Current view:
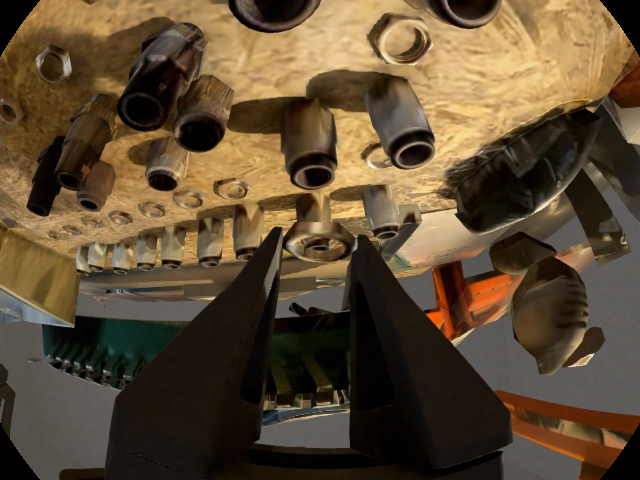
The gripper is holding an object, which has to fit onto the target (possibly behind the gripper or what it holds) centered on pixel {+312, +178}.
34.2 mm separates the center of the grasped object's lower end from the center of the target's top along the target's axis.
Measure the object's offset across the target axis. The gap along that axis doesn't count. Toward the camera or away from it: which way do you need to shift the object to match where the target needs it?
Away
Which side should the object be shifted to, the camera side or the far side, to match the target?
The far side, 9 mm.
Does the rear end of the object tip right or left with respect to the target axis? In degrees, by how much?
8 deg left
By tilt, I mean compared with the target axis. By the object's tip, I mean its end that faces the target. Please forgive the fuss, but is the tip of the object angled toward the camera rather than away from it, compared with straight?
No
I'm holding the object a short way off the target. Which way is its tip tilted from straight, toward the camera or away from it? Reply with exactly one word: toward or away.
away
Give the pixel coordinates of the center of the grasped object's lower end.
(319, 239)
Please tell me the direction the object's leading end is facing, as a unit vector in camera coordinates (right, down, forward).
[0.05, -0.89, 0.46]
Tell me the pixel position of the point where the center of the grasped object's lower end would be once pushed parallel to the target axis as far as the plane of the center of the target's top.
(312, 166)
